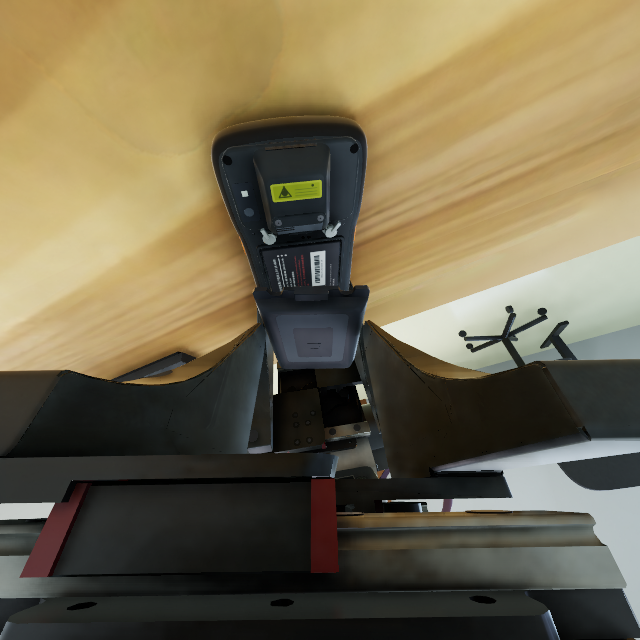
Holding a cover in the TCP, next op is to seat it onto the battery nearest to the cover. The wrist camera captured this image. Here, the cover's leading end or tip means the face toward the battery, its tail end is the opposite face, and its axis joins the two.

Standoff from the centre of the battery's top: 39.4 mm
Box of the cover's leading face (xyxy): [251, 284, 370, 361]
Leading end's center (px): [314, 332]
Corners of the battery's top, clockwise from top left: [261, 251], [342, 242], [336, 310], [278, 318]
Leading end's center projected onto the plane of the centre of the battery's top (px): [306, 286]
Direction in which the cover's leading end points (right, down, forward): [-0.01, -0.83, 0.55]
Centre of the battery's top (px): [305, 286]
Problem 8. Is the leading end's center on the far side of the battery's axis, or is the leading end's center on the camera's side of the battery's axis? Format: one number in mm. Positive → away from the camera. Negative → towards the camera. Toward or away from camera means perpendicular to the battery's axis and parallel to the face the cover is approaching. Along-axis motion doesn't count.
0.2
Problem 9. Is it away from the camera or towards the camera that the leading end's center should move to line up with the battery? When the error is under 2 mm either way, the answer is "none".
none
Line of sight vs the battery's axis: 50°
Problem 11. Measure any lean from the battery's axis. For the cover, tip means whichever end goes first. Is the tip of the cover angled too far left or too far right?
Too far right
